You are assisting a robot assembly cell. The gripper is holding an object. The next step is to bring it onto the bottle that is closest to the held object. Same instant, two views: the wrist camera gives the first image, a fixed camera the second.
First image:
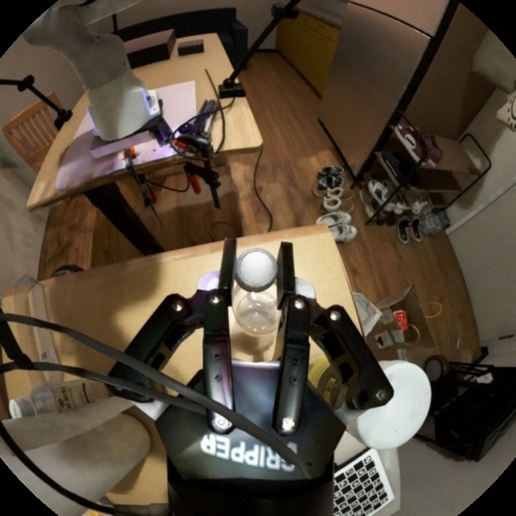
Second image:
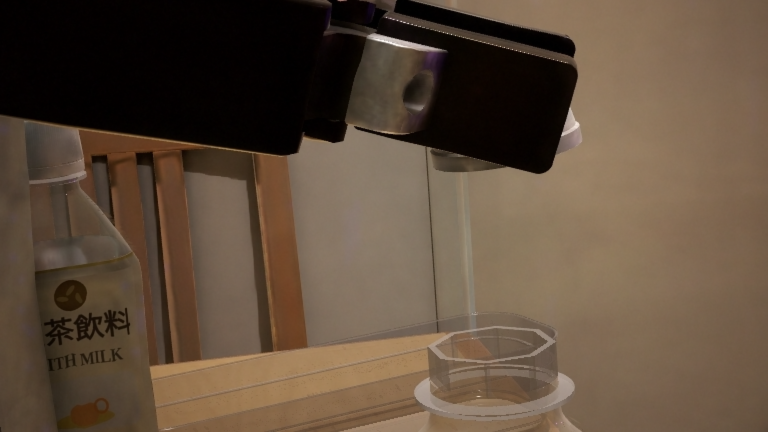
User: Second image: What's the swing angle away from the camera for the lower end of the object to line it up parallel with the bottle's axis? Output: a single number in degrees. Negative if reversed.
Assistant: -1
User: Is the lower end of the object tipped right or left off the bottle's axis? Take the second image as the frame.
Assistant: right
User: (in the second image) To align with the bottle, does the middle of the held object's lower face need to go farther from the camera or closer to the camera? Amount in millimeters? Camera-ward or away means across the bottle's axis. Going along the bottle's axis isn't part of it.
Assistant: closer, 10.1 mm
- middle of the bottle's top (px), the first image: (266, 290)
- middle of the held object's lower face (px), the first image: (255, 270)
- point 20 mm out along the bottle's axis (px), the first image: (268, 284)
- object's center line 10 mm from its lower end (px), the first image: (256, 268)
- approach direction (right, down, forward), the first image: [-0.05, 0.36, 0.93]
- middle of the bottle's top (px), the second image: (491, 343)
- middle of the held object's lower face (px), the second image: (507, 153)
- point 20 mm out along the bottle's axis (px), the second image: (485, 243)
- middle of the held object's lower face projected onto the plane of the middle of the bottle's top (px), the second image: (516, 327)
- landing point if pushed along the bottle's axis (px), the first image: (253, 283)
